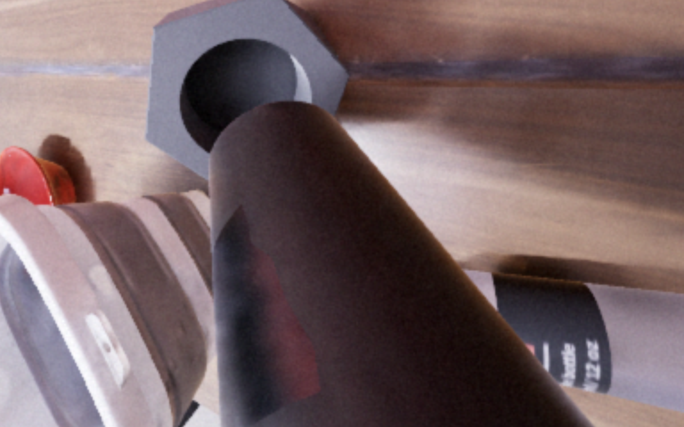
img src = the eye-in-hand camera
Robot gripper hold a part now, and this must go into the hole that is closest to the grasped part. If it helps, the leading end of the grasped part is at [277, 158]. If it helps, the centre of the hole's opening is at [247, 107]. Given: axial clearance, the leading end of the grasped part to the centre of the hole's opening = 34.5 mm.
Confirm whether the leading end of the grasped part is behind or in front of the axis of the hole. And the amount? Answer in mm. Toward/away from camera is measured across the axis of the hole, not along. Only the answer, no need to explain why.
Behind, 17.6 mm
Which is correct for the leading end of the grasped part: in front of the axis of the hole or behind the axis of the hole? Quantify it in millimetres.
Behind, 17.6 mm
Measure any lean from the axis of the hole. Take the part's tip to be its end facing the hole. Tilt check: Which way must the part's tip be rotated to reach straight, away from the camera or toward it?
The tip must be rotated 10° away from the camera.
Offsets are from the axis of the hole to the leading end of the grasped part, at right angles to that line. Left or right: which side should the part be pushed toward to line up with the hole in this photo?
left
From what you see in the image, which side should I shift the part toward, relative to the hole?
The left
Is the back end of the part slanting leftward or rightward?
It slants rightward.
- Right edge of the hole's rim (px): [310, 89]
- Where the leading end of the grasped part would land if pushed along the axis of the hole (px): [268, 129]
